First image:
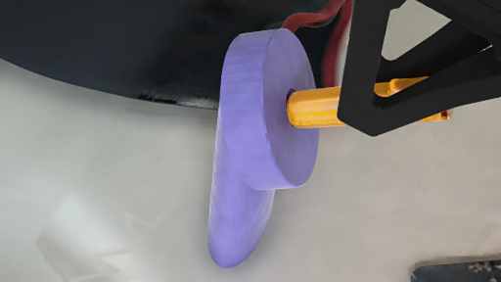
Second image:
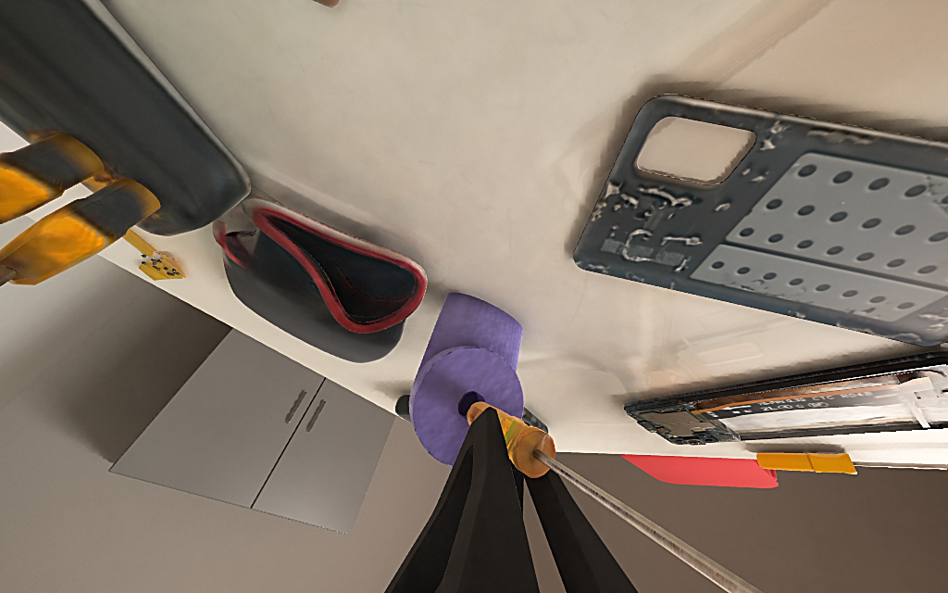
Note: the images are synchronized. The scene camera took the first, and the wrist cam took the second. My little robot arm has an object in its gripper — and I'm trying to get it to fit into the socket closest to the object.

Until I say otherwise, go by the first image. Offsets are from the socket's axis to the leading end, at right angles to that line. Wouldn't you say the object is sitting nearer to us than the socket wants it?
Yes

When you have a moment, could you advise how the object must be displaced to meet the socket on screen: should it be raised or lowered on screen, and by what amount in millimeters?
Raised, 0.8 mm

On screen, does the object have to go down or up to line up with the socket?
Up
